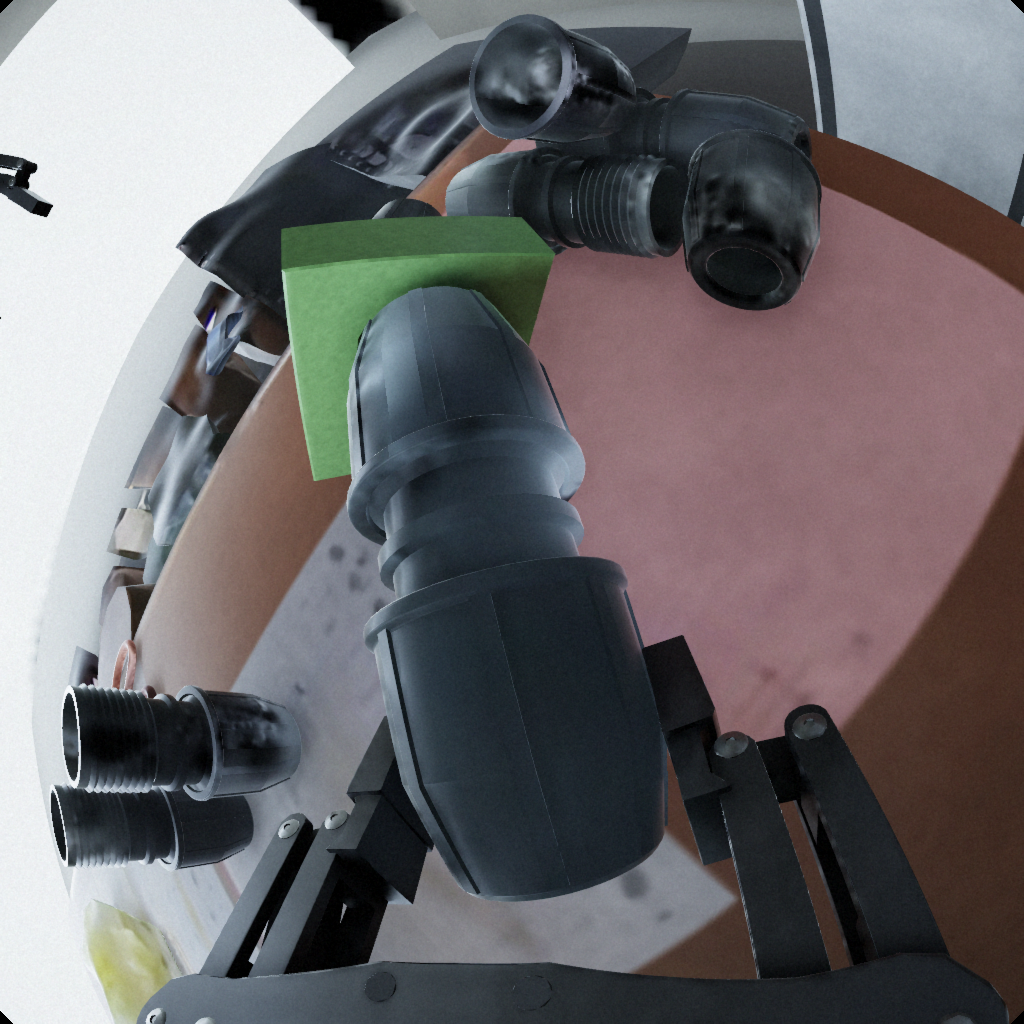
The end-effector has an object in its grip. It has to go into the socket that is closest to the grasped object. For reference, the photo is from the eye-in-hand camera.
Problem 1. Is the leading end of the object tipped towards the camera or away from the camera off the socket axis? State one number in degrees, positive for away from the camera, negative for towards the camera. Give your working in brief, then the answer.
If it were straight, the object would be seen about 40° from end-on
It's seen about 43° from end-on
Its tail end leans 43 - 40 = 3° away from the camera, so its leading end points towards the camera
Answer: -3

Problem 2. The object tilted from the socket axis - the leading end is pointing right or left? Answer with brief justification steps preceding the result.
Leading end at [433, 339]
50 mm back along its center line: [474, 520]
If it were straight, that would be at [503, 503]
The difference has a component of 34.3 px left
At about 5.36 px/mm, that's 34.3 / 5.36 = 6.4 mm
Its tail end leans asin(6.4 / 50) = 7° that way, so its leading end points right
Answer: right

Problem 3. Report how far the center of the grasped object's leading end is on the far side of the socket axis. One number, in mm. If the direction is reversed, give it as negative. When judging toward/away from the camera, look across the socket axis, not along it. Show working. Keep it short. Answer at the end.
Leading end at [433, 339], socket at [432, 352]
Gap along the axis ≈ 6.2 mm
Pushed straight in, it lands at [427, 324]
Its miss has a component of 28.0 px towards the camera
Scale that way ≈ 2.89 px/mm
Offset = 28.0 / 2.89 = 9.7 mm
Answer: -9.7
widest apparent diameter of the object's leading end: 141 px
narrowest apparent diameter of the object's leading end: 101 px
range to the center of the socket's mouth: 13.4 cm
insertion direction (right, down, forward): [-0.35, -0.81, 0.47]
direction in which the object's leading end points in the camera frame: [-0.24, -0.87, 0.42]
